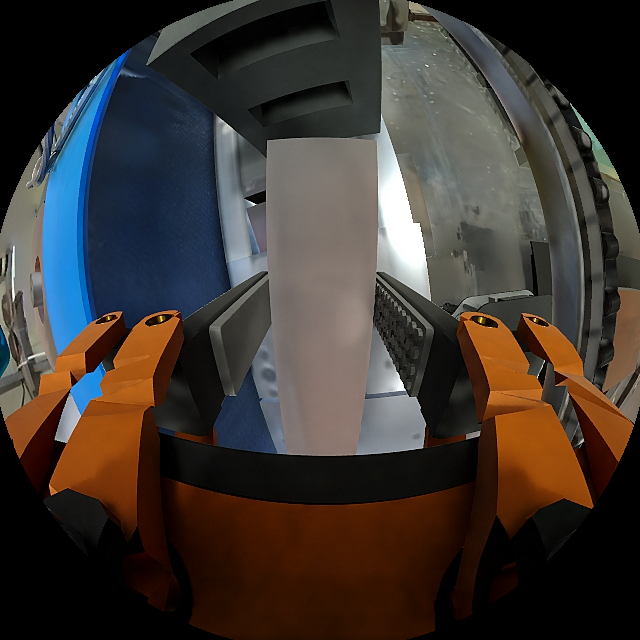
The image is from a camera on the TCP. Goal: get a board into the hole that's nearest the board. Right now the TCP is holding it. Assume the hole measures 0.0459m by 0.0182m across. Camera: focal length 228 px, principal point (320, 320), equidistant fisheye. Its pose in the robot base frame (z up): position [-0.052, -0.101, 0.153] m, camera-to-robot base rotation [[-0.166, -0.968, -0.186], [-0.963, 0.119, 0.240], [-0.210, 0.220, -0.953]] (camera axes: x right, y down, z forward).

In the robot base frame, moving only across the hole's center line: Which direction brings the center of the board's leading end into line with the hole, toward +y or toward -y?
+y

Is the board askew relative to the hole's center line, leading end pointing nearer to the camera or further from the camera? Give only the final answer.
nearer

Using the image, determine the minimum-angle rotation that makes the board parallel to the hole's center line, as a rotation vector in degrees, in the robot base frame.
[0, 7, 11]

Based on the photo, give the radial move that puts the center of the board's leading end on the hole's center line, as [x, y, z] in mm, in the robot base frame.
[0.0, 4.0, 6.4]

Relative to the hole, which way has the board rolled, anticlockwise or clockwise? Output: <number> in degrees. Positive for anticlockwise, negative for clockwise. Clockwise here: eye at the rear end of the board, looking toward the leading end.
-11.4

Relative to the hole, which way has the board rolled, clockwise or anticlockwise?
clockwise

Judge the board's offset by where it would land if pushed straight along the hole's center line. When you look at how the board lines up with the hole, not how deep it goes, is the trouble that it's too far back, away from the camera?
Yes

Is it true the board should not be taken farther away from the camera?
Yes

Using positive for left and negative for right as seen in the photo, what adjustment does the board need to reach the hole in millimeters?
+4.7 mm

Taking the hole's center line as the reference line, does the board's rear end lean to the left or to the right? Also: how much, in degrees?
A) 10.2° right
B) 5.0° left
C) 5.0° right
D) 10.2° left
D

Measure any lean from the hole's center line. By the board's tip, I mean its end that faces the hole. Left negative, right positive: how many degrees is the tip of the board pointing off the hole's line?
10.2°
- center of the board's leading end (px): (321, 145)
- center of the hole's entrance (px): (301, 103)
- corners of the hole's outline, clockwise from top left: (247, 109), (348, 80), (352, 103), (263, 127)
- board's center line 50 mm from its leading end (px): (322, 252)
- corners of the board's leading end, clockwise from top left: (267, 140), (376, 140), (368, 154), (274, 154)
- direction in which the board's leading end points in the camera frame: [0.00, -0.94, -0.34]
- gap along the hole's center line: 24.1 mm
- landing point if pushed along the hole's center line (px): (313, 108)
